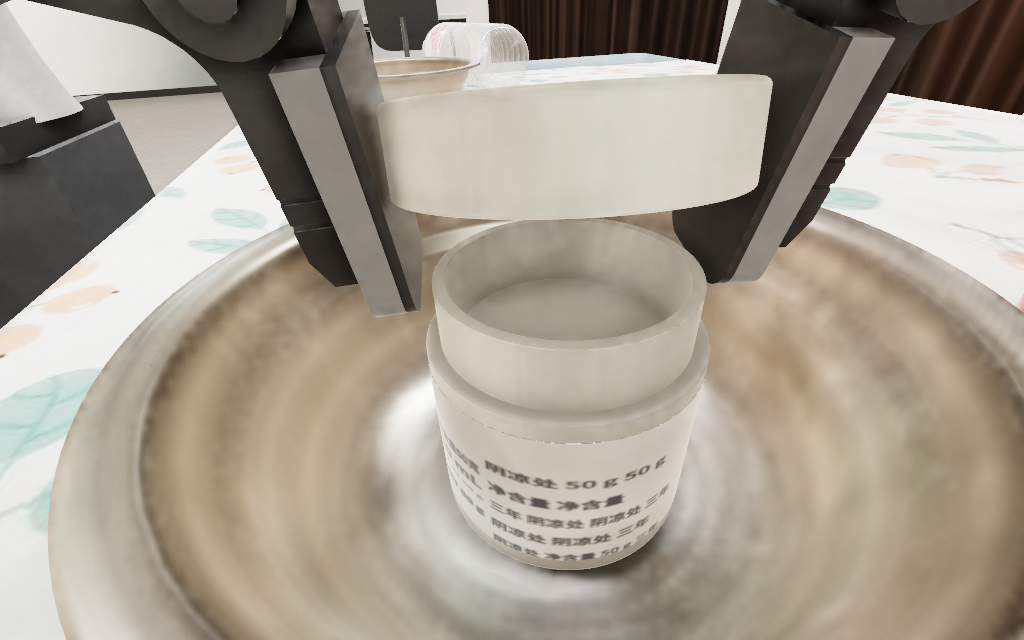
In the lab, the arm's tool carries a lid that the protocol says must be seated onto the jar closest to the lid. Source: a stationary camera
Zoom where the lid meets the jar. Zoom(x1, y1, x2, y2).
zoom(310, 0, 890, 580)
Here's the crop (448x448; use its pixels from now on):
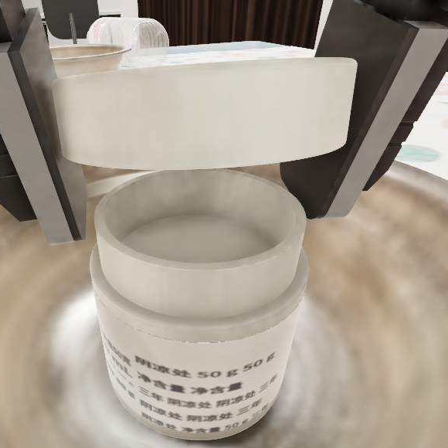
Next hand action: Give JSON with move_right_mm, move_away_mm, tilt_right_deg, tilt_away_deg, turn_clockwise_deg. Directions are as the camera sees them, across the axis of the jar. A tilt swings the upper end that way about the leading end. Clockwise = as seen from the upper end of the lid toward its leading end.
{"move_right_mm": 0.2, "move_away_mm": -1.8, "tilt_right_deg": 2, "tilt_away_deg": -11, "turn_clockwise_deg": 0}
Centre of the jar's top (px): [197, 206]
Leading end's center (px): [197, 142]
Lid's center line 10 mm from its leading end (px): [196, 85]
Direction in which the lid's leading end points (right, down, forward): [0.06, 0.92, 0.40]
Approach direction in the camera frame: [0.04, 0.82, 0.56]
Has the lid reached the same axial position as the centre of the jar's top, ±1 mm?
No
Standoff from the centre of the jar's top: 12.9 mm
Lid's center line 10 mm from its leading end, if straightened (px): [199, 86]
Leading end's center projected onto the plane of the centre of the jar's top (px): [196, 202]
